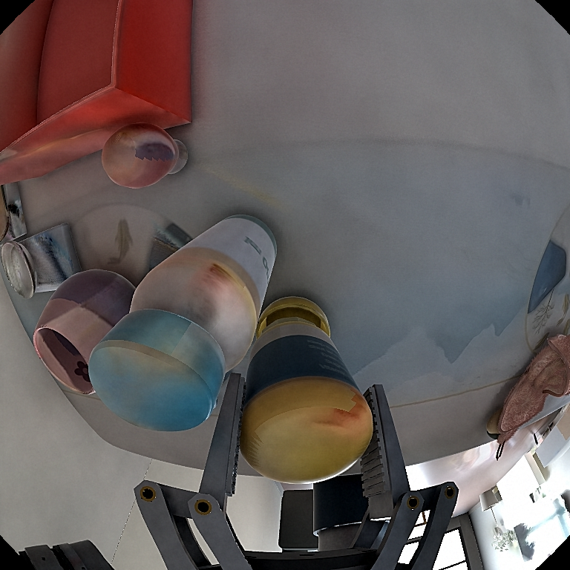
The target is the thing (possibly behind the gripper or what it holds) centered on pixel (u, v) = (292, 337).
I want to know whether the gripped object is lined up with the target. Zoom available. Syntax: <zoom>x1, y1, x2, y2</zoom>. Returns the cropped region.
<zoom>170, 220, 460, 510</zoom>
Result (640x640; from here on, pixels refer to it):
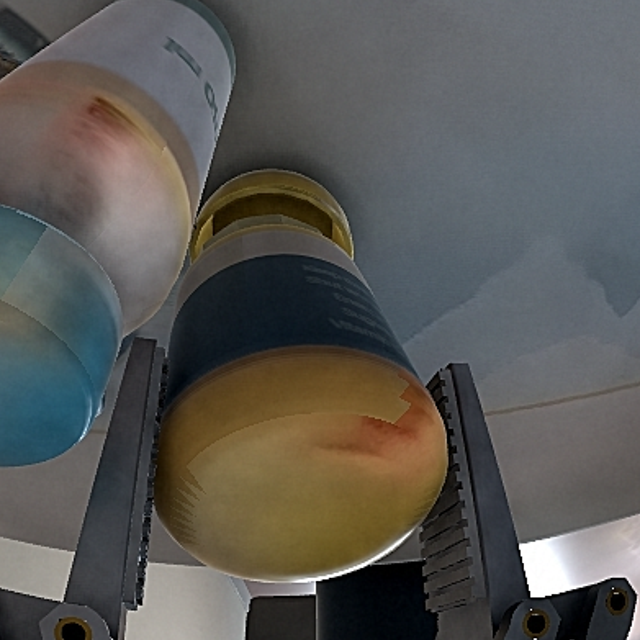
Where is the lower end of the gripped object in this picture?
(266, 285)
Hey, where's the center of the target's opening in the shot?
(270, 258)
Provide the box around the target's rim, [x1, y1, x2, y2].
[196, 193, 346, 314]
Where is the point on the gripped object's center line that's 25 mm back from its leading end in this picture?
(272, 319)
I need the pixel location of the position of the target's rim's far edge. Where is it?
(267, 315)
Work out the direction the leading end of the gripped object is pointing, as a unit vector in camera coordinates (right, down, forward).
[-0.05, -0.20, 0.98]
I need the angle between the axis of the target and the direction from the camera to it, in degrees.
36
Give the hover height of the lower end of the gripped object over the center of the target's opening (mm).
12.9
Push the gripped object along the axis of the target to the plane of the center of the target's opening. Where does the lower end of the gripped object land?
(267, 263)
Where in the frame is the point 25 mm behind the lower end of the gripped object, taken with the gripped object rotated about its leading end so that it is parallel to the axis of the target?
(263, 332)
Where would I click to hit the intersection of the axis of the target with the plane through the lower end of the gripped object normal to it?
(269, 280)
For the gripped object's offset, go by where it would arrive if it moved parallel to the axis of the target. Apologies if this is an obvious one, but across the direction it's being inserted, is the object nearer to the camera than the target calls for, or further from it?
further
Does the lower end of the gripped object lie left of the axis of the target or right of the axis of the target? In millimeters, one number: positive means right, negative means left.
-0.9
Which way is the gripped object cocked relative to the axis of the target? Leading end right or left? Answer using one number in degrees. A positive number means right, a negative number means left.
-6
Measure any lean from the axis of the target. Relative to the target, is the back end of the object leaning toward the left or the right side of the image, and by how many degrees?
Toward the right side, 6 degrees
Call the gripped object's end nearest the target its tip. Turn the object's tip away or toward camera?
toward
